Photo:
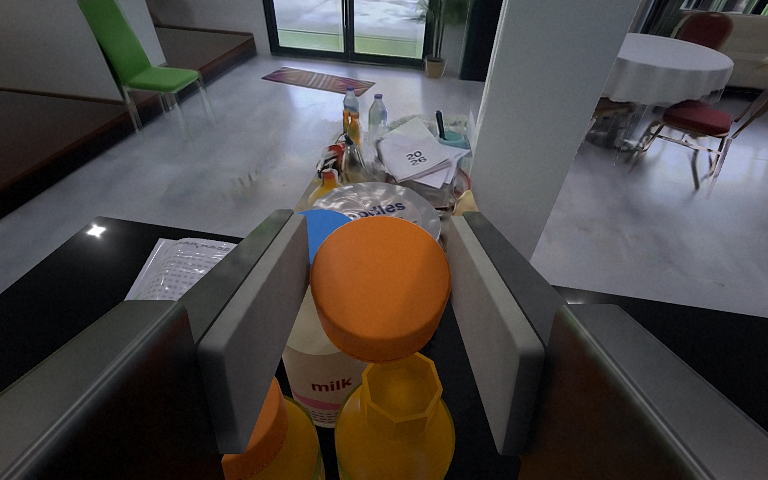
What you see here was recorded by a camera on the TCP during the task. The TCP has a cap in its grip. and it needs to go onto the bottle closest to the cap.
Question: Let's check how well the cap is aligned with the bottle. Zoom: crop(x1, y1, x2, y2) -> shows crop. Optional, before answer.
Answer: crop(200, 140, 540, 480)
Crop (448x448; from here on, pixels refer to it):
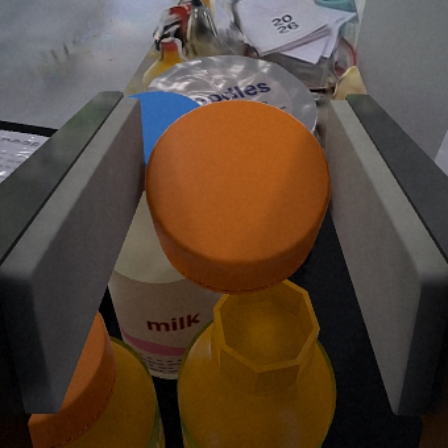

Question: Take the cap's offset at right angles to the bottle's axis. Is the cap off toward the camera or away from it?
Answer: away

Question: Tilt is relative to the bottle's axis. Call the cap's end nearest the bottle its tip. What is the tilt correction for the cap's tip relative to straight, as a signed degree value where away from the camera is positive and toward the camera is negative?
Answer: -16°

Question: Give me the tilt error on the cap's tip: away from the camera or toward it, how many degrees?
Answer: Away from the camera, 16°
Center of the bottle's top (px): (265, 318)
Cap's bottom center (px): (236, 212)
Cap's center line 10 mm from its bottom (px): (237, 191)
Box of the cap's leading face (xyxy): [156, 143, 317, 295]
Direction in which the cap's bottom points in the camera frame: [-0.03, 0.53, 0.84]
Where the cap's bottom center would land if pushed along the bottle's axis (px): (232, 309)
